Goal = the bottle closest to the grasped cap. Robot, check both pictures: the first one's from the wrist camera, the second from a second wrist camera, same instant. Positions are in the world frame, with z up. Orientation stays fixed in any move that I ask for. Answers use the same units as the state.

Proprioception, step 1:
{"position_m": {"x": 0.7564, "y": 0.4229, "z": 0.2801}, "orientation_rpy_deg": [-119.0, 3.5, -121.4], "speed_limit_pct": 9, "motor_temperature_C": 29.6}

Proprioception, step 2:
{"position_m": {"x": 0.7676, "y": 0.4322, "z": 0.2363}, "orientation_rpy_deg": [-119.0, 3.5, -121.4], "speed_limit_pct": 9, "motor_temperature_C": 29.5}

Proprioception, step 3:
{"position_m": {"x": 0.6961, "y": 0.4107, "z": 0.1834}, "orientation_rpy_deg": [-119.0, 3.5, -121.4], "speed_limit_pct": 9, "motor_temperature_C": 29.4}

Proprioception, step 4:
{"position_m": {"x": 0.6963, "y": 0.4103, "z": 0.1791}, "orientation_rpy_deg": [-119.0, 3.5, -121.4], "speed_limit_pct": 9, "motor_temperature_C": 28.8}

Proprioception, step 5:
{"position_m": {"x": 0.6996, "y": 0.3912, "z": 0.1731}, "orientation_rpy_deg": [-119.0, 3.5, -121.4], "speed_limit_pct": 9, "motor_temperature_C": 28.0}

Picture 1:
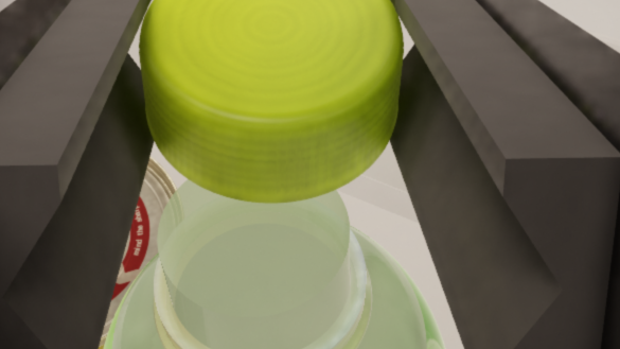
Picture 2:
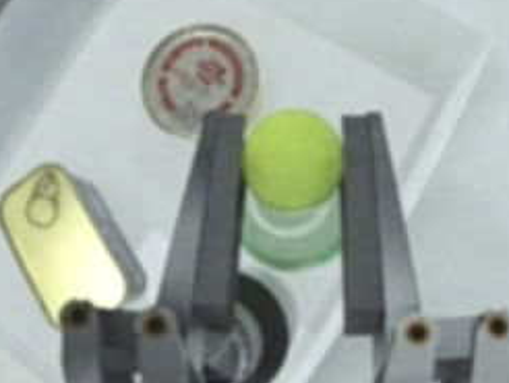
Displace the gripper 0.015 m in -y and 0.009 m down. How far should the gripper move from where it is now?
{"x": 0.0000, "y": -0.0150, "z": -0.0090}
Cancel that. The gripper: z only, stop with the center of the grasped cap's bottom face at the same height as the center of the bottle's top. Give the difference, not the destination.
{"x": 0.0000, "y": 0.0000, "z": -0.0187}
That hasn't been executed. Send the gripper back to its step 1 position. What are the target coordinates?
{"x": 0.7564, "y": 0.4229, "z": 0.2801}
